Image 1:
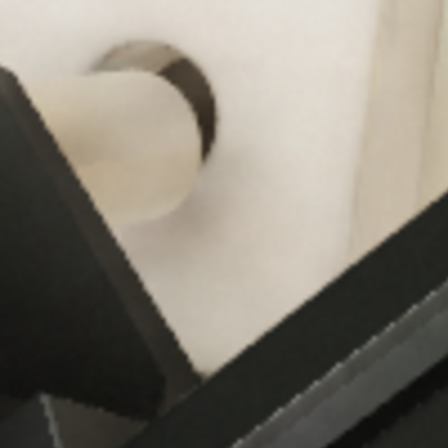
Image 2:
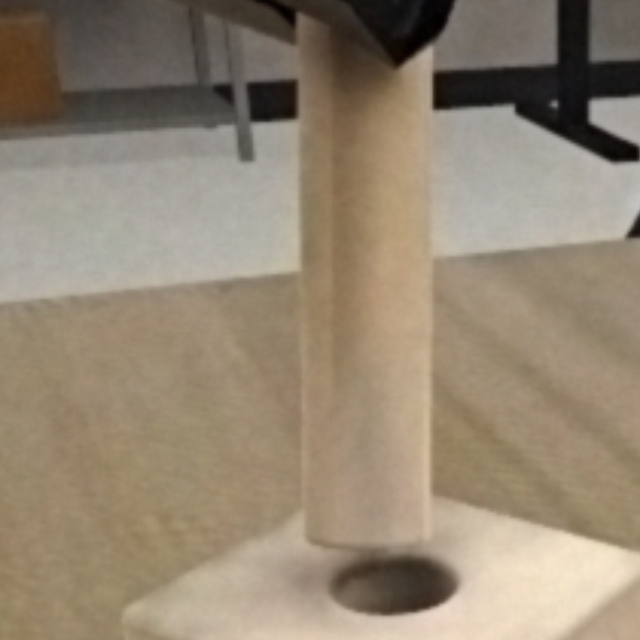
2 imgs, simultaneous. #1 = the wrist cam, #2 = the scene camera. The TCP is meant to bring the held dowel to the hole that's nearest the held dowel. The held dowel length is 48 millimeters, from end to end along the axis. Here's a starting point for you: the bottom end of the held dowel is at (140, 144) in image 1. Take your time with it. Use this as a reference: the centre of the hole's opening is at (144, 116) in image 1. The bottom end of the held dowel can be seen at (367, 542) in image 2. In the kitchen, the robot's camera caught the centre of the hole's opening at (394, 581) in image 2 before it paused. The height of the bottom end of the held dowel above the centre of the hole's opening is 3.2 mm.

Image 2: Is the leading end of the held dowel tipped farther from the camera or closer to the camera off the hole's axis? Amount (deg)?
18° closer
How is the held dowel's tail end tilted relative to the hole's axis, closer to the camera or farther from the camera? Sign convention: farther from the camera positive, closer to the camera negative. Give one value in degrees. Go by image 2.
18
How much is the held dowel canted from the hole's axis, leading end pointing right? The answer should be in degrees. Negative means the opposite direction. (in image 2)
-4
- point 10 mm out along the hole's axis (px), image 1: (107, 113)
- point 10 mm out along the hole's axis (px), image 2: (385, 459)
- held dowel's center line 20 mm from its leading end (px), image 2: (366, 267)
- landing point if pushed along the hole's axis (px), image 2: (370, 580)
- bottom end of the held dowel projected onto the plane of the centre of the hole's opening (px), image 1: (152, 145)
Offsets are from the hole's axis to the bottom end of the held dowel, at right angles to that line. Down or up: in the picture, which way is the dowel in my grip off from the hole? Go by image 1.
down
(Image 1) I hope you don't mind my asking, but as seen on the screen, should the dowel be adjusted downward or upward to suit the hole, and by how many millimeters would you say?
Upward, 1.8 mm
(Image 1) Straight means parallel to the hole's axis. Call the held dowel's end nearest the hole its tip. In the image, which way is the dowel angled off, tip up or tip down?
Tip up
